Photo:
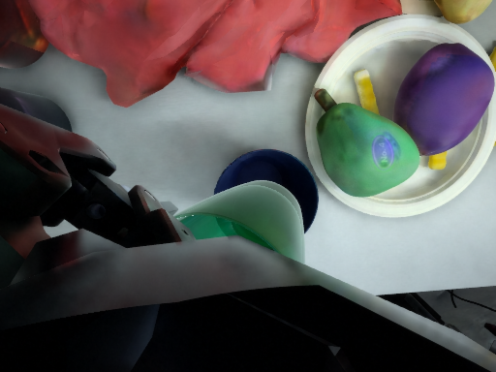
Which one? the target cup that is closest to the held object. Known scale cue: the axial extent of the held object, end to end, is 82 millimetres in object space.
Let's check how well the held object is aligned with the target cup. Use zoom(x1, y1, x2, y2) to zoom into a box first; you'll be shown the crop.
zoom(180, 80, 400, 300)
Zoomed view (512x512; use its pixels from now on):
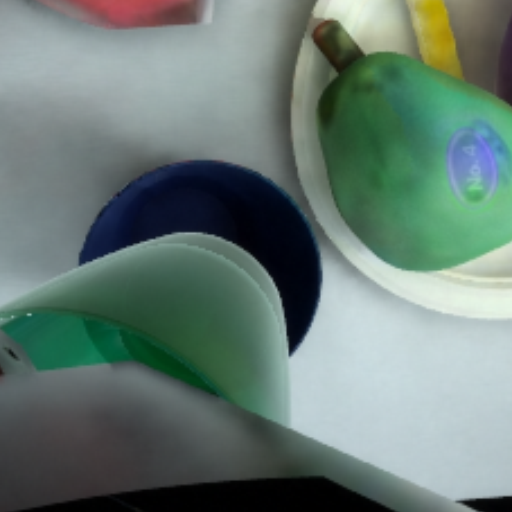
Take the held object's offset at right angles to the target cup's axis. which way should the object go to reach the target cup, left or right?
right
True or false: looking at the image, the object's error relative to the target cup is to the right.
False
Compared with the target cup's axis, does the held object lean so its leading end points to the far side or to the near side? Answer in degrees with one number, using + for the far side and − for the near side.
-3.5
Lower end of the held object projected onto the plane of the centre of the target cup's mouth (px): [193, 296]
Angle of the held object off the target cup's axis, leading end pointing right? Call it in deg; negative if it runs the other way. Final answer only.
22.3
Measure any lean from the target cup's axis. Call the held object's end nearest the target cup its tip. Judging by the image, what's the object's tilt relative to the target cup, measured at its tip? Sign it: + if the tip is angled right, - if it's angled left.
22.3°
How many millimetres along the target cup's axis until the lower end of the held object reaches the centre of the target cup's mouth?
Unclear from this far: about 2 to 26 mm. A closer look would settle it.
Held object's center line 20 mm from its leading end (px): [178, 344]
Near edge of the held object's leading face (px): [169, 233]
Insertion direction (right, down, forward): [-0.03, -0.20, 0.98]
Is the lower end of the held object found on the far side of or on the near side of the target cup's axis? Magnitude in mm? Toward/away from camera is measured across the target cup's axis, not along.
Far side, 3.4 mm
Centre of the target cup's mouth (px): [200, 283]
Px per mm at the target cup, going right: 3.2
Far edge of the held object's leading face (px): [225, 386]
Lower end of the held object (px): [198, 311]
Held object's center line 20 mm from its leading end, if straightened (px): [204, 333]
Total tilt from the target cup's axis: 22.6 degrees
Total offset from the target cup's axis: 4.8 mm
